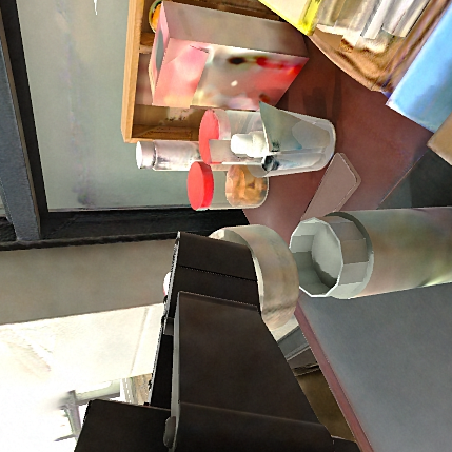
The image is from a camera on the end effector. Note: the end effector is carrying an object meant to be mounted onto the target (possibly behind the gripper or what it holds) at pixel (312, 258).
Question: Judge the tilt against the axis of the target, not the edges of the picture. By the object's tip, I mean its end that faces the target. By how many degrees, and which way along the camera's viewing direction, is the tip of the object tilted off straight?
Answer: 11° away from the camera
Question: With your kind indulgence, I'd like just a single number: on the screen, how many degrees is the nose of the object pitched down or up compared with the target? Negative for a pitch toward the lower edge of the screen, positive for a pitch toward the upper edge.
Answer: +2°
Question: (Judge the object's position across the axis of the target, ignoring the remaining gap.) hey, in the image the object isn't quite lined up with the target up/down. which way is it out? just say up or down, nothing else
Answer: down
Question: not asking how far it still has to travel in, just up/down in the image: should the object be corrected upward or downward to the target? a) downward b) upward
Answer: b
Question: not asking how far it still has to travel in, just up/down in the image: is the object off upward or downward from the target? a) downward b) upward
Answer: a
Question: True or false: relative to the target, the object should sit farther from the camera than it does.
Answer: True
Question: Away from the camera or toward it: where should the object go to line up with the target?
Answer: Away from it
